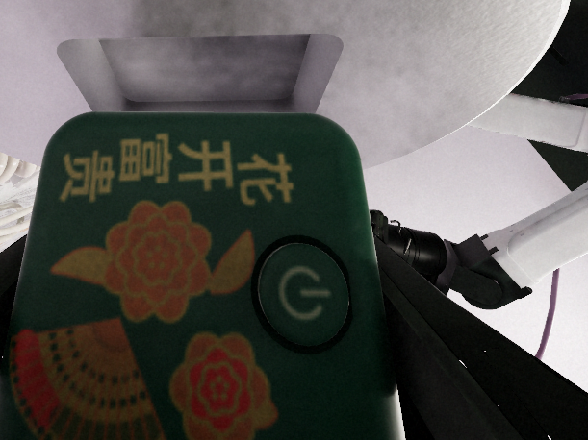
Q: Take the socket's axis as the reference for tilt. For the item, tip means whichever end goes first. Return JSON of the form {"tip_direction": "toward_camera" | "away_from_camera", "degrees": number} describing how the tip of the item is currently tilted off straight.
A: {"tip_direction": "toward_camera", "degrees": 9.9}

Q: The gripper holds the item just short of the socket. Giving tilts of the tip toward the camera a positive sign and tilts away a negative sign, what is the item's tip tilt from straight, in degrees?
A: +9.9°

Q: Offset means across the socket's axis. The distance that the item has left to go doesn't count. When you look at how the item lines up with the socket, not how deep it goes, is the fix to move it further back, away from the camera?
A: No

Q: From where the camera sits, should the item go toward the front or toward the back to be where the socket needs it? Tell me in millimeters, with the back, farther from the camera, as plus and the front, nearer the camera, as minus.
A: -1 mm

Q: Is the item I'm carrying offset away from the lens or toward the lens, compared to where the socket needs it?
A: It's offset away from the lens.
